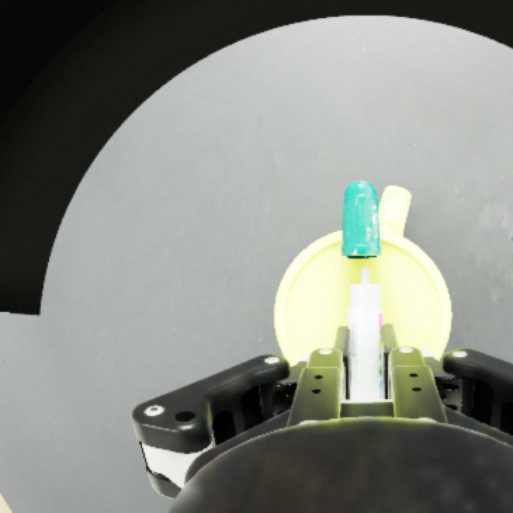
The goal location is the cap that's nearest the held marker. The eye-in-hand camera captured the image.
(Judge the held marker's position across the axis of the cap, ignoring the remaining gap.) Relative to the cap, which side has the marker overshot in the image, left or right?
Right
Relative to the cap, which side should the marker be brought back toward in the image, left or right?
Left
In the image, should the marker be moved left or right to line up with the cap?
Left
